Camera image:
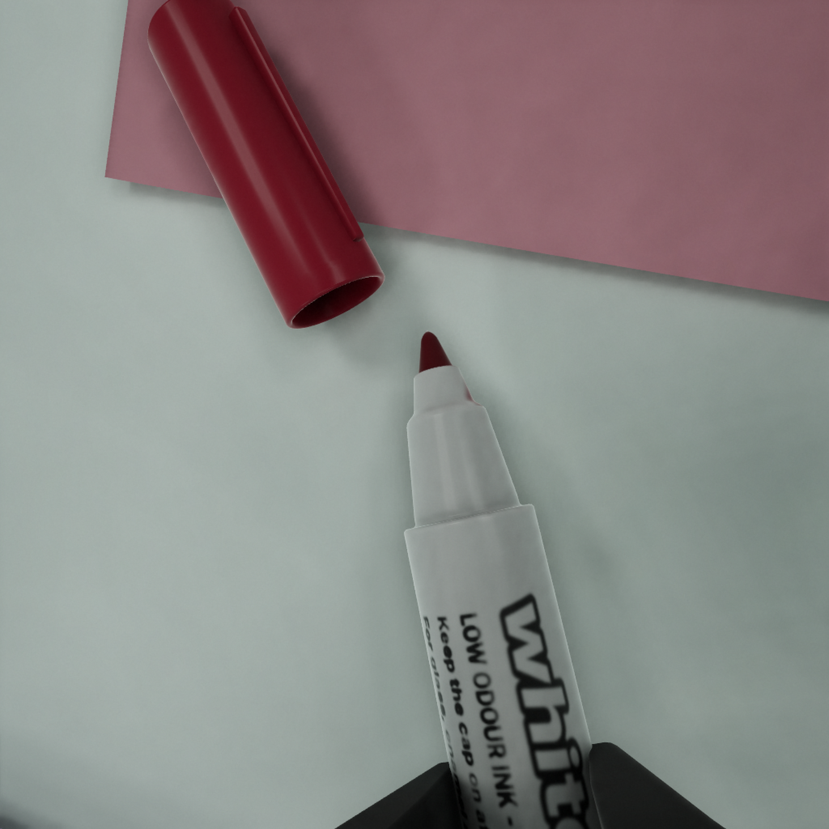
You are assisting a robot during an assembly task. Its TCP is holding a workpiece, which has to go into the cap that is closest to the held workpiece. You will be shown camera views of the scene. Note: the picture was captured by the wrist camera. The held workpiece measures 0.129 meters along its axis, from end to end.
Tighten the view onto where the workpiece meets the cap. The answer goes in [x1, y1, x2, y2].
[80, 10, 580, 510]
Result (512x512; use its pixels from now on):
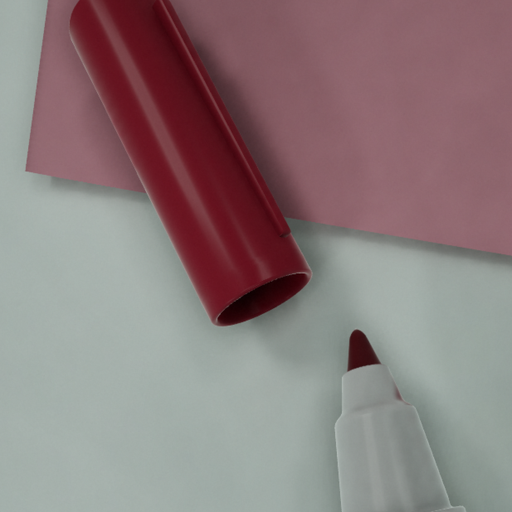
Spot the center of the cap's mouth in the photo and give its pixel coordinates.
x=263, y=300
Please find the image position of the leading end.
x=355, y=327
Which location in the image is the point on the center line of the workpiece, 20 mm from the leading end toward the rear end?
x=388, y=478
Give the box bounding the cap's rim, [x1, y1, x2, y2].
[218, 274, 307, 324]
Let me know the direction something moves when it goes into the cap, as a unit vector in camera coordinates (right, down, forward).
[-0.46, -0.89, 0.01]
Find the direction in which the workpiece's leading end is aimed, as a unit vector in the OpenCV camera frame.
[-0.20, -0.96, 0.20]
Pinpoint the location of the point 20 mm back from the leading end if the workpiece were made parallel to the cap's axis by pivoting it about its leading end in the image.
x=426, y=463
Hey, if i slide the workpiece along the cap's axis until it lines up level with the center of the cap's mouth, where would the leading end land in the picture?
x=320, y=260
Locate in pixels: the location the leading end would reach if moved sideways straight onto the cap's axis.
x=296, y=363
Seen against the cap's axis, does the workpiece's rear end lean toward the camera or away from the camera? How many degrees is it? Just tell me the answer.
Toward, 12°
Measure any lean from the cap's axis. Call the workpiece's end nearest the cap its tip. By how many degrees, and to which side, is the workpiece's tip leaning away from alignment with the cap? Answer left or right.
15 degrees, right
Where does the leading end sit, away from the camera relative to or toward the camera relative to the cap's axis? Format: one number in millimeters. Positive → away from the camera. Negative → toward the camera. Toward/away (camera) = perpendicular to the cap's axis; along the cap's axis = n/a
-4.6
